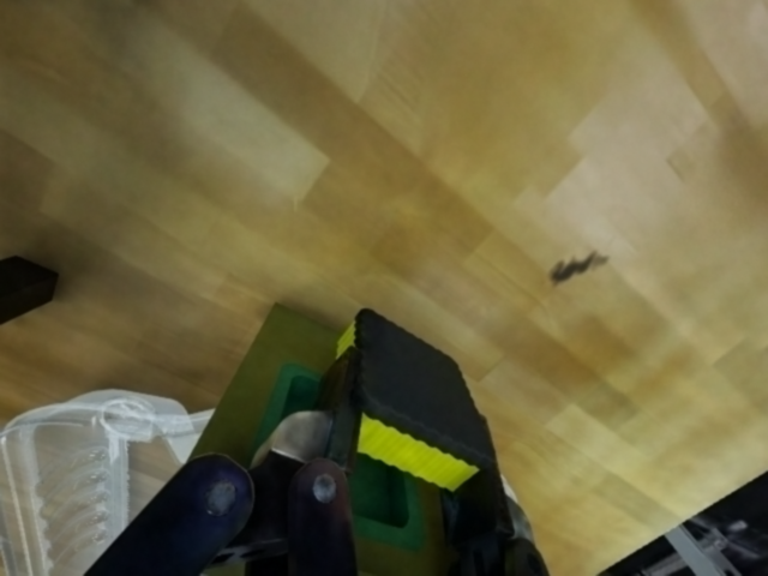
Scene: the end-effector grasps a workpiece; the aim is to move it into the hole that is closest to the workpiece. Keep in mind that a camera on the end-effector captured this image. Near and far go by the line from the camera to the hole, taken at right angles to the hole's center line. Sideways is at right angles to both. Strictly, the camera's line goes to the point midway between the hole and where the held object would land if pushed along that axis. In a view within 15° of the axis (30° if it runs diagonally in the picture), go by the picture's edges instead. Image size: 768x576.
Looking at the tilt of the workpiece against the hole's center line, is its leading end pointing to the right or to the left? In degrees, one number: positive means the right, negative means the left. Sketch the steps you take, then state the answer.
Leading end at (390, 407)
10 mm back along its center line: (407, 390)
If it were straight, that would be at (405, 388)
The difference has a component of 2.5 px to the right
At about 2.83 px/mm, that's 2.5 / 2.83 = 0.9 mm
Its back end leans asin(0.9 / 10) = 5° that way, so its leading end points to the left
Answer: -5

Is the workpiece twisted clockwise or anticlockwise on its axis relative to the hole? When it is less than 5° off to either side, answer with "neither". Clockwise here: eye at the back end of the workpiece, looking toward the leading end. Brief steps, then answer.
Across its leading end, its midline runs from (332, 378) to (441, 432)
Matched to the hole, that would run from (332, 377) to (442, 433)
So it's rolled about 1° anticlockwise
Answer: neither

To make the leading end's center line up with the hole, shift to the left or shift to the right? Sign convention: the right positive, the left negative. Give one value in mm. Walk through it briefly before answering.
Leading end at (390, 407), hole at (344, 440)
Gap along the axis ≈ 22.0 mm
Pushed straight in, it lands at (361, 445)
Its miss has a component of 16.4 px to the right
Scale that way ≈ 2.63 px/mm
Offset = 16.4 / 2.63 = 6.2 mm
Answer: -6.2

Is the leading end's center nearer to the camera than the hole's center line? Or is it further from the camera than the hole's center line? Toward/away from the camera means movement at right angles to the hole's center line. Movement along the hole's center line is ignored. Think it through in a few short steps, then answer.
Leading end at (390, 407), hole at (344, 440)
Gap along the axis ≈ 22.0 mm
Pushed straight in, it lands at (361, 445)
Its miss has a component of 7.8 px further from the camera
Scale that way ≈ 1.86 px/mm
Offset = 7.8 / 1.86 = 4.2 mm
Answer: Further

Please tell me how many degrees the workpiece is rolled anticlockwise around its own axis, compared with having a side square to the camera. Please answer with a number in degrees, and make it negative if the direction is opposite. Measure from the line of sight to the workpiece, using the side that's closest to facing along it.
35

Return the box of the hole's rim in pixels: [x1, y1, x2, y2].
[260, 371, 411, 532]

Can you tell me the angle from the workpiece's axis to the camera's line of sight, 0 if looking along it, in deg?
57°

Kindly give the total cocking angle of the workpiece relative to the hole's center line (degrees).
5°
